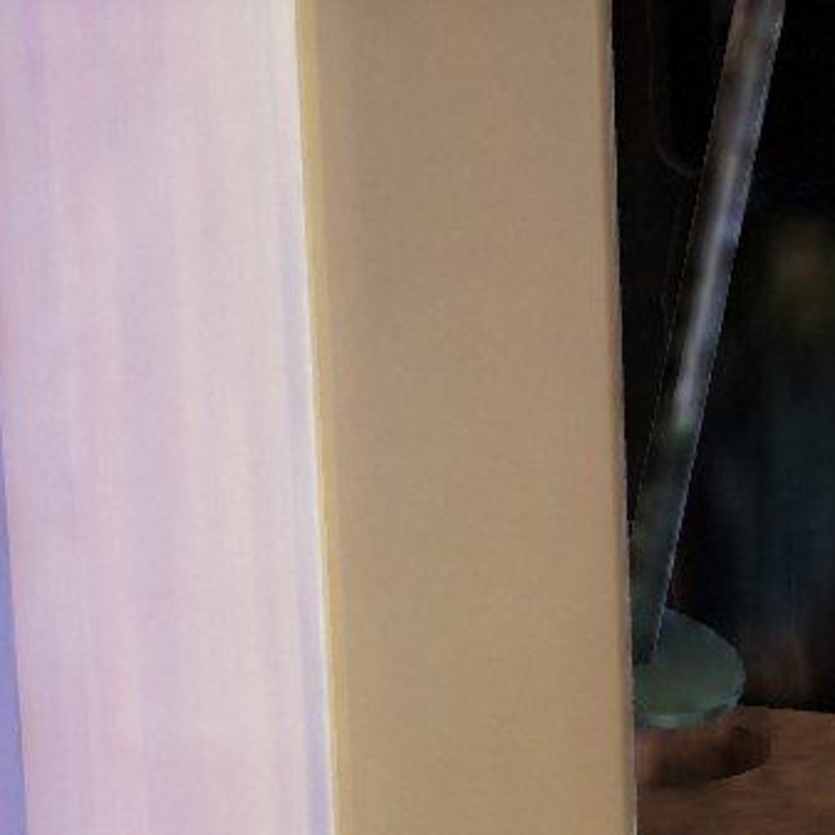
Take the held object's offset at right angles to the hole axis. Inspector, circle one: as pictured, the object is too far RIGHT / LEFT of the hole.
Left

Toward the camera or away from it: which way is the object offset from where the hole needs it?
Toward

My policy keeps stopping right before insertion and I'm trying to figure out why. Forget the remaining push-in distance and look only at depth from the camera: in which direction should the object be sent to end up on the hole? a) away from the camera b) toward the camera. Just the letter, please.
a

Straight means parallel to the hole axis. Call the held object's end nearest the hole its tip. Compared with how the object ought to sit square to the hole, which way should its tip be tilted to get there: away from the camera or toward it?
Toward it

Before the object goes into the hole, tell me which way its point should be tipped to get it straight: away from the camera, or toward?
Toward

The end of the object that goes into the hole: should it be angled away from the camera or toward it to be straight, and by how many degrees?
Toward the camera, 15°

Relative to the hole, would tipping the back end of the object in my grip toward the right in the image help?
No
